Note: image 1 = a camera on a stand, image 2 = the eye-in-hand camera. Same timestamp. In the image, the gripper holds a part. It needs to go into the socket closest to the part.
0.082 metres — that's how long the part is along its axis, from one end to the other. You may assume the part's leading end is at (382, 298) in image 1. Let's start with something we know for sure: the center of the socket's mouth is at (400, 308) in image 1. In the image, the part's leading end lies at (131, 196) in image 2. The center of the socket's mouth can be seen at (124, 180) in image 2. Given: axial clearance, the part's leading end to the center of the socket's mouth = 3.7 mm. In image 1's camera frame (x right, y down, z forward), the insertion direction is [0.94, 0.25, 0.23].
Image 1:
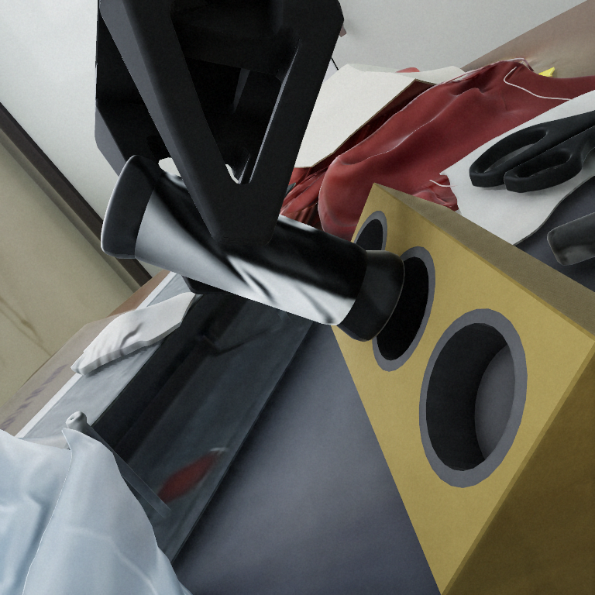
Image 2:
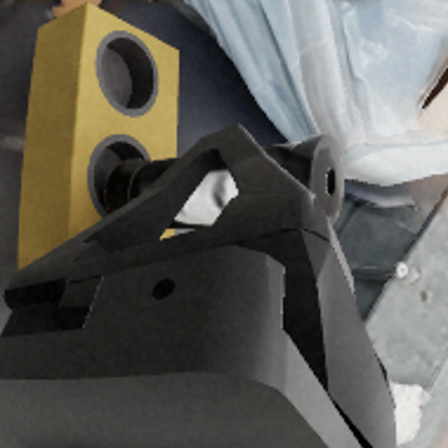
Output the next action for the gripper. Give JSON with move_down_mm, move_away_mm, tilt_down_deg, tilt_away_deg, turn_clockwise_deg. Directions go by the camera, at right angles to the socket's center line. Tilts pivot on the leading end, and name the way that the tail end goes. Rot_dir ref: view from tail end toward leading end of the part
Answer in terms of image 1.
{"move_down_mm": 1.3, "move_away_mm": -6.3, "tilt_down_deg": 4, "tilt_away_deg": 0, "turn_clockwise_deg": 0}
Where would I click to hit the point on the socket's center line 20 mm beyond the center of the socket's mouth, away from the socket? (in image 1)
(339, 291)
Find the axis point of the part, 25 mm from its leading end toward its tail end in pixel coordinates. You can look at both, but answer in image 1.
(309, 271)
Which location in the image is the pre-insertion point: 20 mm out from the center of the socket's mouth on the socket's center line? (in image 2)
(162, 176)
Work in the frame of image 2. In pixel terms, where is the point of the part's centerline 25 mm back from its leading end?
(179, 193)
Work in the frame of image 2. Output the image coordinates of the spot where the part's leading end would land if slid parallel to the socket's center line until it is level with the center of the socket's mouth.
(124, 196)
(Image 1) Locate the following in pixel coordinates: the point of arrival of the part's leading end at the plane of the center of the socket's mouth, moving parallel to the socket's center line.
(393, 301)
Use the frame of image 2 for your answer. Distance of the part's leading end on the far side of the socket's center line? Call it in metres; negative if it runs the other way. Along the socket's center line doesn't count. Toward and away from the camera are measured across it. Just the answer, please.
-0.0004
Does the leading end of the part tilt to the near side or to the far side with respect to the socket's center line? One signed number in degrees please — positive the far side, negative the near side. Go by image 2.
4
